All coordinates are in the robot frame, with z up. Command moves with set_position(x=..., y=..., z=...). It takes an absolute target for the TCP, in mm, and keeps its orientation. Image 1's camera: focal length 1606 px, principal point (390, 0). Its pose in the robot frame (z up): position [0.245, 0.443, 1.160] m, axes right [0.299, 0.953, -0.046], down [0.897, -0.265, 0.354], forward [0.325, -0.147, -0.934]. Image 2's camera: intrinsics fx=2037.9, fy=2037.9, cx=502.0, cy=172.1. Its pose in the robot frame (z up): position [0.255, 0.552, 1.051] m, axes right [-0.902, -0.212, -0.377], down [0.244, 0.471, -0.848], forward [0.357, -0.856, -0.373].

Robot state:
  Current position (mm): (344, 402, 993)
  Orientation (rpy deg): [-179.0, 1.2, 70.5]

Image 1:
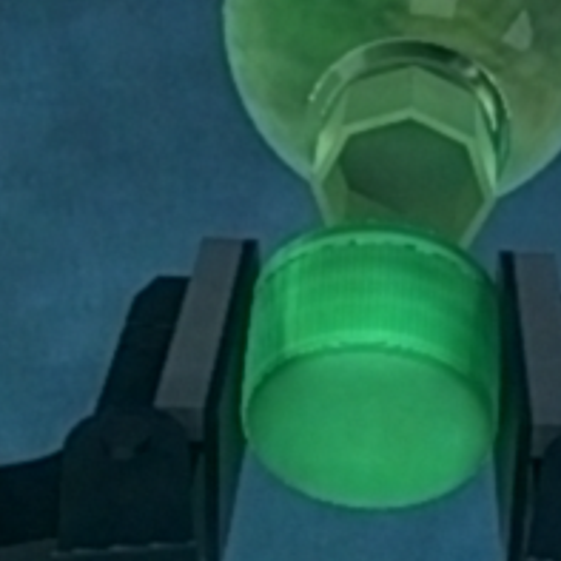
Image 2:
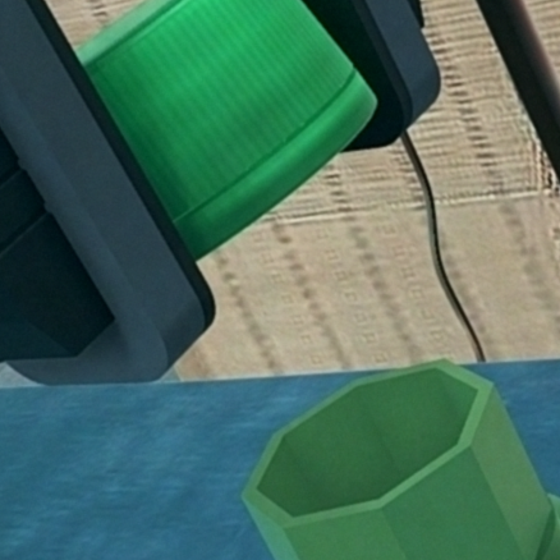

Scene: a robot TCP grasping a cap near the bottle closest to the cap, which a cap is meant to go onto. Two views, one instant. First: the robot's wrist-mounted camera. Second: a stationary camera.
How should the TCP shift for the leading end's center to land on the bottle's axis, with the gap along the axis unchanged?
set_position(x=341, y=405, z=993)

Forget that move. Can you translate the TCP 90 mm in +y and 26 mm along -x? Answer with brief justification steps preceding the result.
Now at (344, 402, 993)
Move by (-26, 90, 0)
x: 344 - 26 = 318
y: 402 + 90 = 492
z: 993 + 0 = 993
=> set_position(x=318, y=492, z=993)
